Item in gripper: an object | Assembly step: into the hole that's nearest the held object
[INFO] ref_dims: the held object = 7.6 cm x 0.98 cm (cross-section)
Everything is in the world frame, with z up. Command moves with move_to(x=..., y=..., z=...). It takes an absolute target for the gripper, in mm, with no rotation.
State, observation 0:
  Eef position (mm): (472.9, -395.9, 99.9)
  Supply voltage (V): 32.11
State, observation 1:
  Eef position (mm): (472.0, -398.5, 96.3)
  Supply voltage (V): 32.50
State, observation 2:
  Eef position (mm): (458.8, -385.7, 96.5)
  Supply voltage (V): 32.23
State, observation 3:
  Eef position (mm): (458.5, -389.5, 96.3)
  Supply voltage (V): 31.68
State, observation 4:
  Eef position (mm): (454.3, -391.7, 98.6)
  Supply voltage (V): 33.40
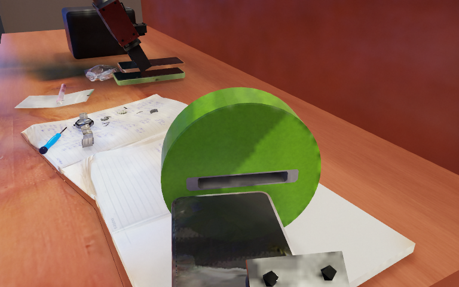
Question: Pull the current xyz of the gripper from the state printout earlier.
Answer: (454.3, -391.7, 98.6)
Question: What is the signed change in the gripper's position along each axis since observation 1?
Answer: (-17.7, 6.8, 2.3)
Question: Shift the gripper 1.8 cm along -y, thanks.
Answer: move_to(x=454.3, y=-409.7, z=98.6)
